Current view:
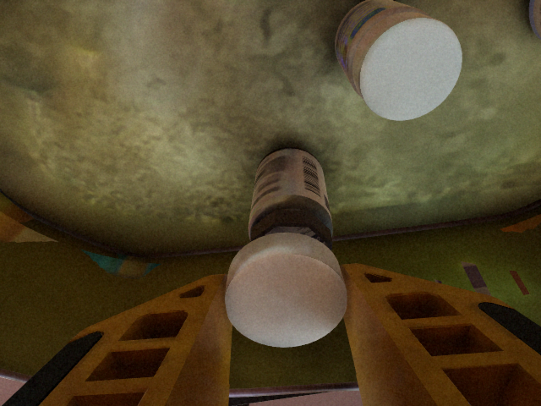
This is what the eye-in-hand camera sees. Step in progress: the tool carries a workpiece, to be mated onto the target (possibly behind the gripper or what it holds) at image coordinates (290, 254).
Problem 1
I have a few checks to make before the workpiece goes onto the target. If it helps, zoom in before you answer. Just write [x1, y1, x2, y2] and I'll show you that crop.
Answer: [200, 180, 390, 370]
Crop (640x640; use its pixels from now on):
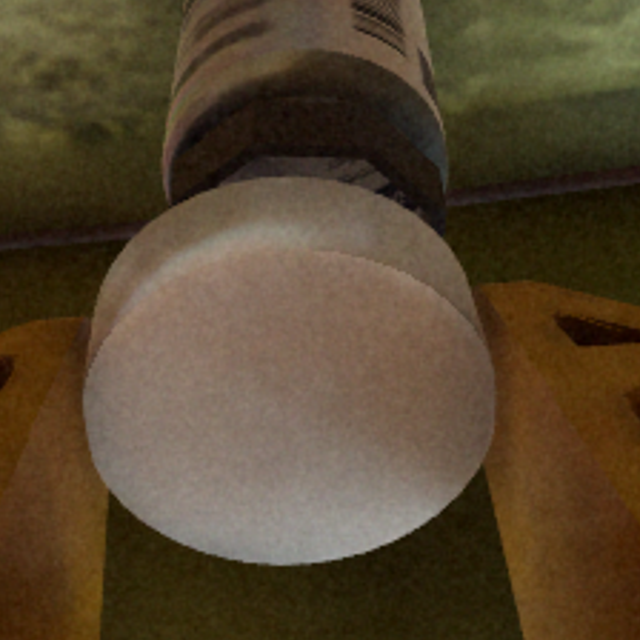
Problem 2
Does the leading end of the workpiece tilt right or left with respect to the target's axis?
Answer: Left
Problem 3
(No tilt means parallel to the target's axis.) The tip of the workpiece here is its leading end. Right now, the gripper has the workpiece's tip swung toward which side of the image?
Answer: Left
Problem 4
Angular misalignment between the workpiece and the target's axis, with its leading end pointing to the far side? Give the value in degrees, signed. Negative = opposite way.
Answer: +8
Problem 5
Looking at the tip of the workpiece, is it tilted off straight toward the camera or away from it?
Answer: Away
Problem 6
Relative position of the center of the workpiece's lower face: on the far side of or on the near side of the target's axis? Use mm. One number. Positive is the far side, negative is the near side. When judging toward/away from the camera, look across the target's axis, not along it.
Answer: -0.8
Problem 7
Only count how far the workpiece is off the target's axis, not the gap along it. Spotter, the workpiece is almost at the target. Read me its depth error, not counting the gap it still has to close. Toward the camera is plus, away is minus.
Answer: +0.8 mm
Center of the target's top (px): (305, 250)
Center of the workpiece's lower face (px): (283, 335)
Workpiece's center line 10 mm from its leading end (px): (289, 418)
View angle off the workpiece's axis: 40 degrees
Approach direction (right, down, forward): [0.04, -0.57, 0.82]
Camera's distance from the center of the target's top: 11.1 cm
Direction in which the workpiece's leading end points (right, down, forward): [-0.01, -0.46, 0.89]
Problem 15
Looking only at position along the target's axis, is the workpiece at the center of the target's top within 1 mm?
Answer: No
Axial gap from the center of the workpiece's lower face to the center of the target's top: 11.4 mm
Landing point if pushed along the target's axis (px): (284, 244)
